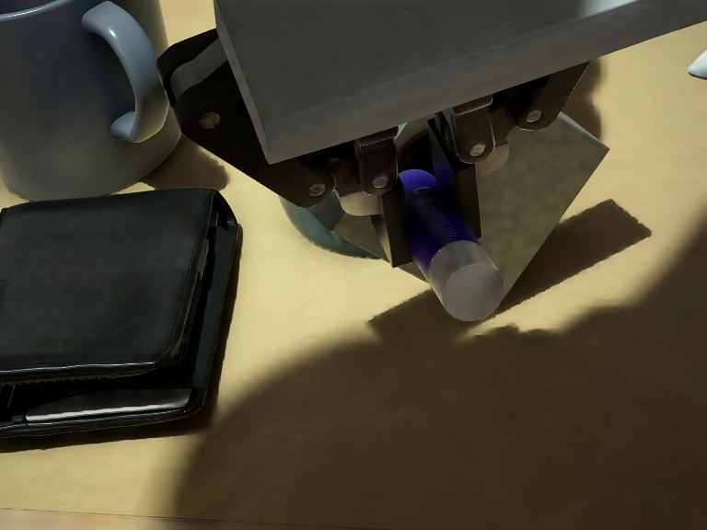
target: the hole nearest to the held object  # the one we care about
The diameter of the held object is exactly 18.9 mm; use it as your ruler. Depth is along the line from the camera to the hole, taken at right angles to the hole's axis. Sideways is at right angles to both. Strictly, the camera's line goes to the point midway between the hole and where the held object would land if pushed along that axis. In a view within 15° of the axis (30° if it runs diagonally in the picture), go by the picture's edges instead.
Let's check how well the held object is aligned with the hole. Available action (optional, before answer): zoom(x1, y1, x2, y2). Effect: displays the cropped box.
zoom(250, 30, 560, 340)
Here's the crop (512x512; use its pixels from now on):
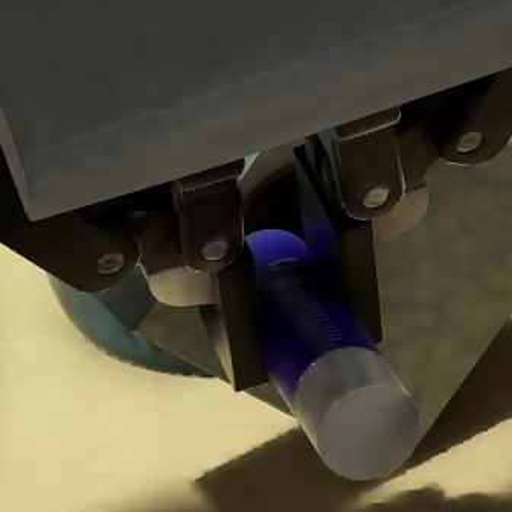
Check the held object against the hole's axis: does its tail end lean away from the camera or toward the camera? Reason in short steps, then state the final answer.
If it were straight, the held object would be seen about 41° from end-on
It's seen about 29° from end-on
Its tail end leans 41 - 29 = 12° toward the camera, so its leading end points away from the camera
Answer: toward
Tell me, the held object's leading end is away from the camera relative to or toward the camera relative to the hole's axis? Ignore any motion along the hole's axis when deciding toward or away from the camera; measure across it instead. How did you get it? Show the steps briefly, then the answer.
Leading end at [265, 274], hole at [295, 225]
Gap along the axis ≈ 6.1 mm
Pushed straight in, it lands at [249, 259]
Its miss has a component of 11.4 px toward the camera
Scale that way ≈ 3.98 px/mm
Offset = 11.4 / 3.98 = 2.9 mm
Answer: toward
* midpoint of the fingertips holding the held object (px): [293, 333]
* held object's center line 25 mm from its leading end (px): [302, 330]
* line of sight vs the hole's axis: 41 degrees
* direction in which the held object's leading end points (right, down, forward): [-0.25, -0.44, 0.86]
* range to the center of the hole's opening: 67.6 cm
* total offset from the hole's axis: 11.0 mm
